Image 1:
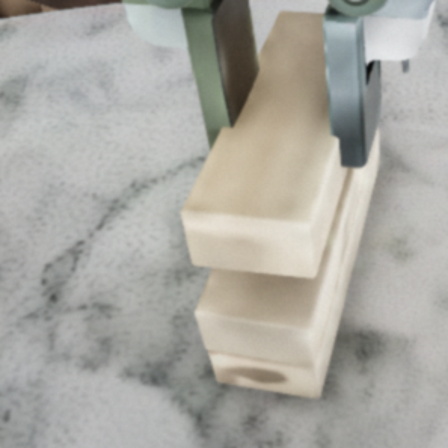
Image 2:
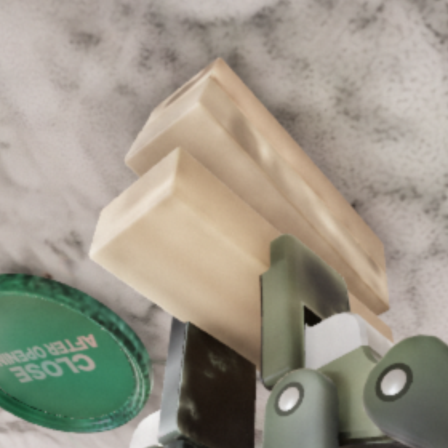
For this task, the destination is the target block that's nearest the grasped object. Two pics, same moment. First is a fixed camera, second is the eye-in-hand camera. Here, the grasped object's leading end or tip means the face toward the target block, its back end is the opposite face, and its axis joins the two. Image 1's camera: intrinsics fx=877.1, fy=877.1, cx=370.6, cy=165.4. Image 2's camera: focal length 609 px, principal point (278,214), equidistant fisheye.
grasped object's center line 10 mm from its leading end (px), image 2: (260,308)
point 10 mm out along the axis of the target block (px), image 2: (261,268)
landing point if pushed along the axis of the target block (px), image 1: (301,185)
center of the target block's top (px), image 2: (265,241)
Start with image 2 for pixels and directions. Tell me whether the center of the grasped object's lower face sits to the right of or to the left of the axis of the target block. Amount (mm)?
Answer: 0.1 mm left
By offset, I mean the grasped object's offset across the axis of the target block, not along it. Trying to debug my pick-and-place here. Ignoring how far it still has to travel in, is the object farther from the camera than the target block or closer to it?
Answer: Farther
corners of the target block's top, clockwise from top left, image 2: (119,161), (198,99), (393,310), (315,348)
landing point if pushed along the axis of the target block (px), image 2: (264,246)
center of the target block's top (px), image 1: (295,187)
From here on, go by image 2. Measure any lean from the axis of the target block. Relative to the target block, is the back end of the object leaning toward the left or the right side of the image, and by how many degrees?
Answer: Toward the right side, 6 degrees
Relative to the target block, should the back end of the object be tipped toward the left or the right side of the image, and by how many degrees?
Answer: Toward the left side, 6 degrees
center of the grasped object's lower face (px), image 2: (259,276)
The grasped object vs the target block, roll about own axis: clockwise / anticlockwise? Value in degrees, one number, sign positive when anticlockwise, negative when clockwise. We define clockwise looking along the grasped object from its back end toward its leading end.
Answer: 1
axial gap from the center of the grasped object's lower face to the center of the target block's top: 11.0 mm
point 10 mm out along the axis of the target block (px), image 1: (292,158)
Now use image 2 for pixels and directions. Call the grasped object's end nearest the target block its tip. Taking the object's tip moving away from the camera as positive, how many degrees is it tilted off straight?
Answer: -4°
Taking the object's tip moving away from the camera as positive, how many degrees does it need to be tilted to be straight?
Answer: 4°
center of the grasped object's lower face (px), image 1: (297,152)
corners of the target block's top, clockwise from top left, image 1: (283,76), (379,86), (311,333), (190,314)
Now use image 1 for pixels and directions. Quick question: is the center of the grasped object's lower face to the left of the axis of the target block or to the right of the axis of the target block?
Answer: right
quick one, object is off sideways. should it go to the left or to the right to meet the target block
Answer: to the left
